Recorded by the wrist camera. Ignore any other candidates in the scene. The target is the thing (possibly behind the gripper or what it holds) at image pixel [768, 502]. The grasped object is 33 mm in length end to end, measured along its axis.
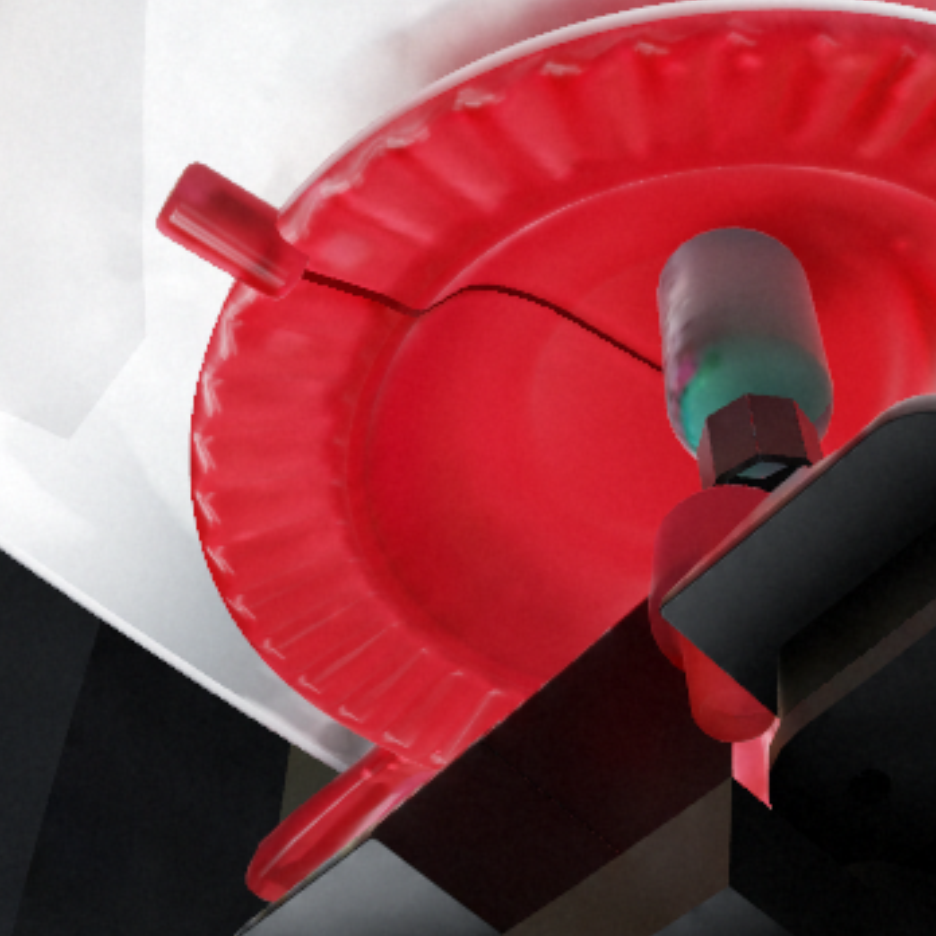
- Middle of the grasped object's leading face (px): (736, 551)
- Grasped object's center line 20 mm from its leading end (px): (740, 640)
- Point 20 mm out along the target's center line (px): (790, 609)
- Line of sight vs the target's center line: 42 degrees
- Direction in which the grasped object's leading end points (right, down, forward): [0.06, -0.40, 0.91]
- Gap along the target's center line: 6.0 mm
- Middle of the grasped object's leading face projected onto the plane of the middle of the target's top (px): (730, 520)
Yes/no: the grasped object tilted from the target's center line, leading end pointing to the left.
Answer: No
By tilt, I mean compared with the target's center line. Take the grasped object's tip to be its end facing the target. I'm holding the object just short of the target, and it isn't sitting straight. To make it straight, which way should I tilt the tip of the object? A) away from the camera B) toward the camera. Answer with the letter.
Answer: B
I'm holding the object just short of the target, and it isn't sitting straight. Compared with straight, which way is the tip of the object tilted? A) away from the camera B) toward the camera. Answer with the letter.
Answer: A
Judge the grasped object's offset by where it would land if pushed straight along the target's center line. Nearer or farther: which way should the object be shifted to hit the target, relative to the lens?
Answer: Nearer
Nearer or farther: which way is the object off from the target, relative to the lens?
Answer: Farther
